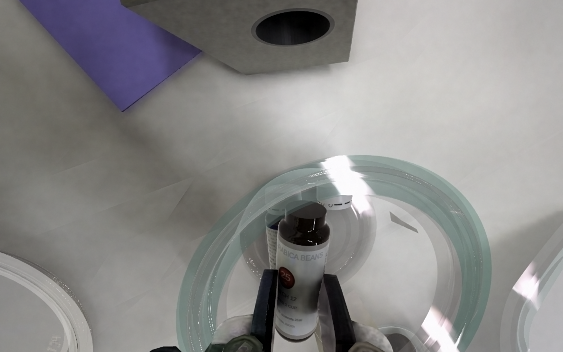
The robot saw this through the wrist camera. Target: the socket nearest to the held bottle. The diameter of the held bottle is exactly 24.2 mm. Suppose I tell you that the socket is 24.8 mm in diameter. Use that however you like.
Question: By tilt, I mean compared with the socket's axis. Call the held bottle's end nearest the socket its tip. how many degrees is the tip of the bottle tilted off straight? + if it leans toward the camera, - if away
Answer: +6°
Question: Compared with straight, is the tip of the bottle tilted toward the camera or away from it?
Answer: The tip is tilted 6° toward the camera.
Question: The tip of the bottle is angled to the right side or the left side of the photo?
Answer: It is angled to the right side.
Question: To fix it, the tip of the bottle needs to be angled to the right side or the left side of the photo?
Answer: It needs to be angled to the left side.
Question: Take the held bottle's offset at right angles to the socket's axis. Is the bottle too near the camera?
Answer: No
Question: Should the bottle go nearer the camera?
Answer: Yes
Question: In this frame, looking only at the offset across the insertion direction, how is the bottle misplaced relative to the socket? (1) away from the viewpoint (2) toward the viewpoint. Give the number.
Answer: 1
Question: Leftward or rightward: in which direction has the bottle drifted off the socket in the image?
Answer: Rightward
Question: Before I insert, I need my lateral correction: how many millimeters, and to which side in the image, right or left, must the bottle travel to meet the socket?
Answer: 1 mm, left
